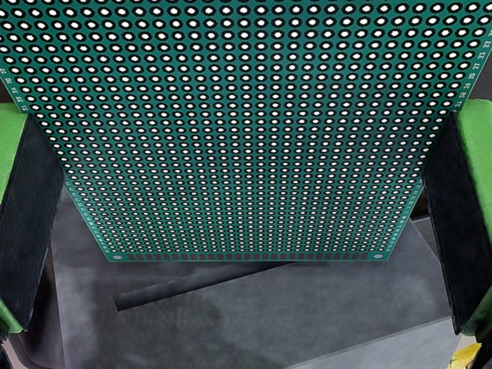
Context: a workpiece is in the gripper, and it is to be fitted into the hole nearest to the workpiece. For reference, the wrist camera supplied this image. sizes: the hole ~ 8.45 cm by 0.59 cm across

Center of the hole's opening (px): x=247, y=267
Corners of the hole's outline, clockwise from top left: x=112, y=296, x=366, y=226, x=374, y=240, x=115, y=312

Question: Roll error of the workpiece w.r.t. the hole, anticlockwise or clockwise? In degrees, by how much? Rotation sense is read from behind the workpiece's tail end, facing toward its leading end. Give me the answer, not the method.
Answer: Clockwise, 18°

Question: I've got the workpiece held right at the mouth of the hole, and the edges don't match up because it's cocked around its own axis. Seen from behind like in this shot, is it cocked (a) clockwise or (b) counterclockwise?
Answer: a

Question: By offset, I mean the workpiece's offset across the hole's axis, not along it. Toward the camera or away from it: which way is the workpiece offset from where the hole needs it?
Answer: Toward
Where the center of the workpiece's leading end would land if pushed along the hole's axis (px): x=248, y=286

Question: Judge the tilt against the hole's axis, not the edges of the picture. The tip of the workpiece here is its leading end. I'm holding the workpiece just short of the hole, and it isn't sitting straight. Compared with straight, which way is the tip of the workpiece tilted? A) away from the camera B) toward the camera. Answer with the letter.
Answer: A
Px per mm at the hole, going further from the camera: 2.6
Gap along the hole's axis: 14 mm
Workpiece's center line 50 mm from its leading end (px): x=243, y=170
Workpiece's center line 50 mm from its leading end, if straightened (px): x=242, y=126
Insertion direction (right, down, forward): [0.02, 0.69, 0.72]
